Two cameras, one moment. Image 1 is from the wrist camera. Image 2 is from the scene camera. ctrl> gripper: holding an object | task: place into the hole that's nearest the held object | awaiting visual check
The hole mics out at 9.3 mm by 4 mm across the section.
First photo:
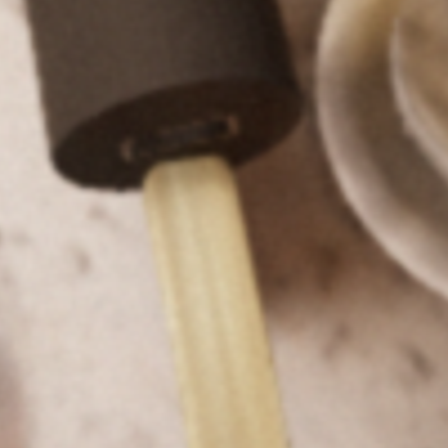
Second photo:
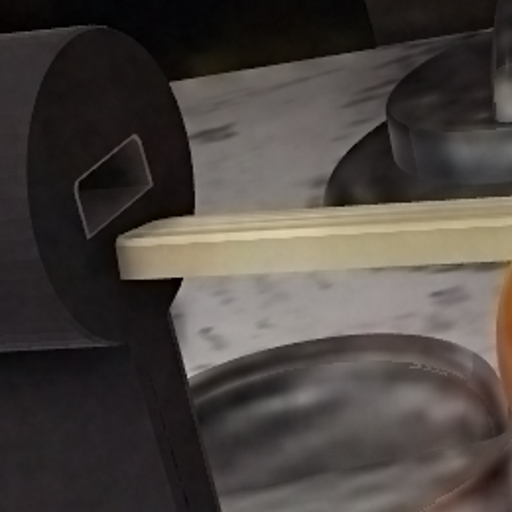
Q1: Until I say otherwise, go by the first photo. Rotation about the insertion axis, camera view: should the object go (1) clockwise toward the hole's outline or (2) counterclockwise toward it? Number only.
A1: 2
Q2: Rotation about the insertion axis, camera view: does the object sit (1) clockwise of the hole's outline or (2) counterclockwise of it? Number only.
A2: 1
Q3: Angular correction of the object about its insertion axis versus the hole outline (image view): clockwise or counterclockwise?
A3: counterclockwise
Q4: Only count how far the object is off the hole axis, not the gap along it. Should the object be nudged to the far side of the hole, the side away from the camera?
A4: No
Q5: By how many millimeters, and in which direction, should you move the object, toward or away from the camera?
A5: 5 mm toward the camera
